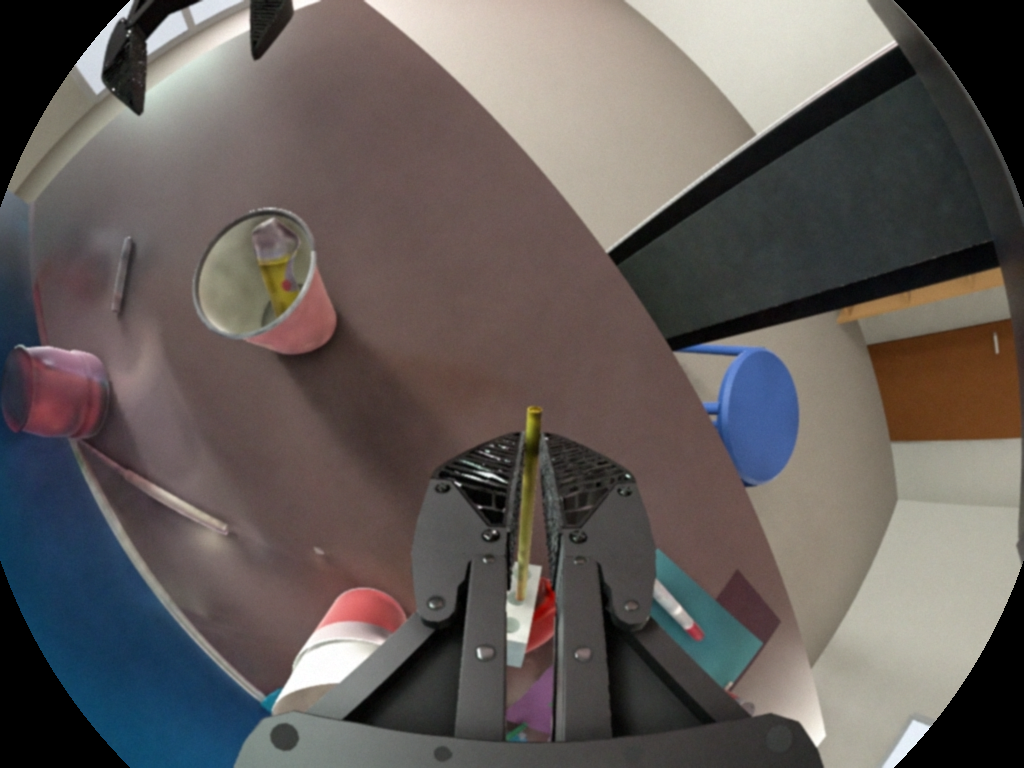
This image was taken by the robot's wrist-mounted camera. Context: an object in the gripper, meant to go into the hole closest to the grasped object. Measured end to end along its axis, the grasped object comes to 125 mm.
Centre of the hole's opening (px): (516, 598)
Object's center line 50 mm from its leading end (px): (525, 541)
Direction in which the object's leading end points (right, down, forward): [-0.03, 0.93, 0.37]
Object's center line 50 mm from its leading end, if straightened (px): (531, 540)
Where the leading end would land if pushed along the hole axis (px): (520, 599)
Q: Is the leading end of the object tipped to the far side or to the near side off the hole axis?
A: Far side
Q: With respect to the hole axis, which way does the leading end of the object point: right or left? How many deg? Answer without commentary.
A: Right, 3°
